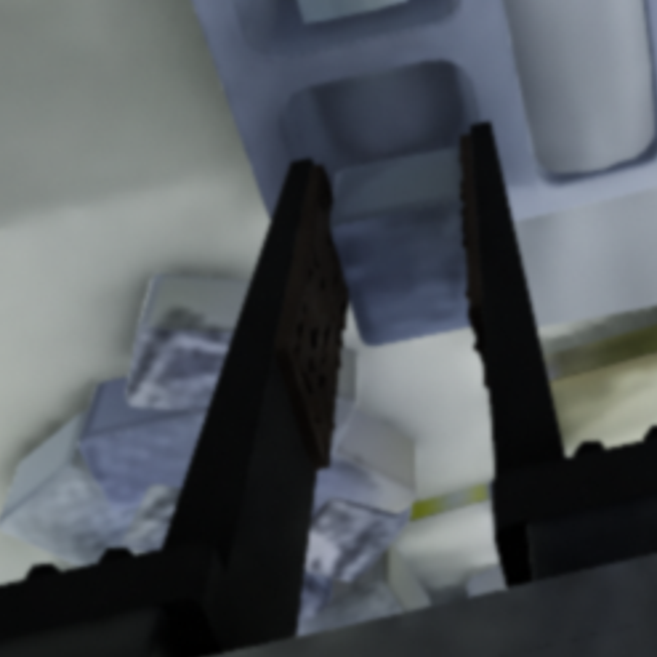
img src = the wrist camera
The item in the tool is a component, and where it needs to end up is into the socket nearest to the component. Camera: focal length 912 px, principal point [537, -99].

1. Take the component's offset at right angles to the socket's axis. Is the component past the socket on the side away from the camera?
Yes
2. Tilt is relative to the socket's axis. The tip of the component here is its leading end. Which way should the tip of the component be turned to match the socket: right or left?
Left
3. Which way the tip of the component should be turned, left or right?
It should be turned to the left.
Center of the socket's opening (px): [388, 148]
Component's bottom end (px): [416, 214]
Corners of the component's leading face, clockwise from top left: [332, 165], [468, 139], [494, 259], [367, 284]
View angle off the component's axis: 41°
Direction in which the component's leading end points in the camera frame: [-0.11, -0.38, 0.92]
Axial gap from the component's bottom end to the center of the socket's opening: 2.7 mm
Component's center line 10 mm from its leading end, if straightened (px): [418, 249]
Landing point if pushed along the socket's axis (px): [416, 205]
